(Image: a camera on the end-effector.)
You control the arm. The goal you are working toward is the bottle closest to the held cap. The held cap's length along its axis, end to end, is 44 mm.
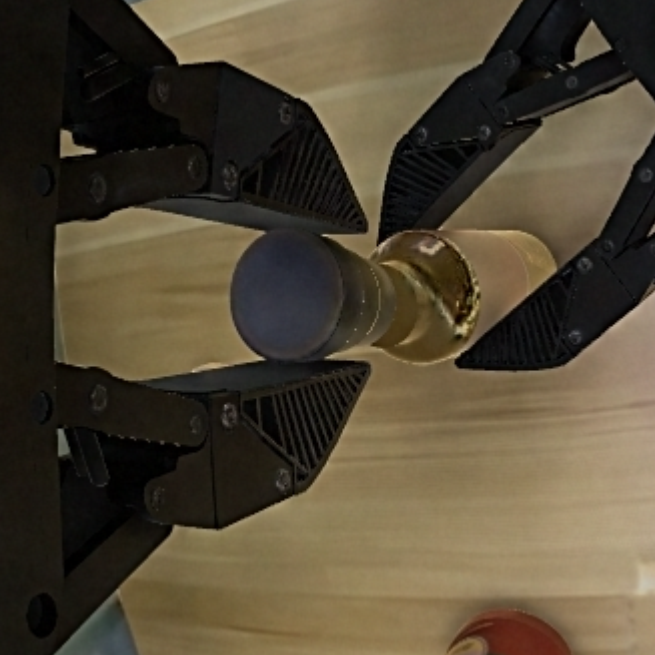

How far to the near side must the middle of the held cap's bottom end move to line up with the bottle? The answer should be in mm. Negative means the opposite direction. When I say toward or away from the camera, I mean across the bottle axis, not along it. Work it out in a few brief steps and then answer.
Leading end at (355, 302), bottle at (380, 306)
Gap along the axis ≈ 5.0 mm
Pushed straight on, it lands at (362, 300)
Its miss has a component of 15.8 px to the far side
Scale that way ≈ 2.94 px/mm
Offset = 15.8 / 2.94 = 5.4 mm
Final answer: 5.4
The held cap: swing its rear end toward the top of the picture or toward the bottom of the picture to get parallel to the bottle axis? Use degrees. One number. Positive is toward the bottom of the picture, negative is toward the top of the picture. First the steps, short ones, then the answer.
Leading end at (355, 302)
30 mm back along its center line: (310, 299)
If it were straight, that would be at (304, 312)
The difference has a component of 12.0 px toward the top of the picture
At about 3.88 px/mm, that's 12.0 / 3.88 = 3.1 mm
Its rear end leans asin(3.1 / 30) = 6° that way, so its leading end points toward the bottom of the picture
Final answer: 6
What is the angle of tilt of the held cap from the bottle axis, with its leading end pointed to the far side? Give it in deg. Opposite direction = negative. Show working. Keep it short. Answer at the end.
Leading end at (355, 302)
30 mm back along its center line: (310, 299)
If it were straight, that would be at (304, 312)
The difference has a component of 8.2 px to the near side
At about 3.21 px/mm, that's 8.2 / 3.21 = 2.6 mm
Its rear end leans asin(2.6 / 30) = 5° that way, so its leading end points to the far side
Final answer: 5
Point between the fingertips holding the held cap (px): (324, 296)
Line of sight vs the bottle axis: 26°
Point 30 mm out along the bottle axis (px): (332, 317)
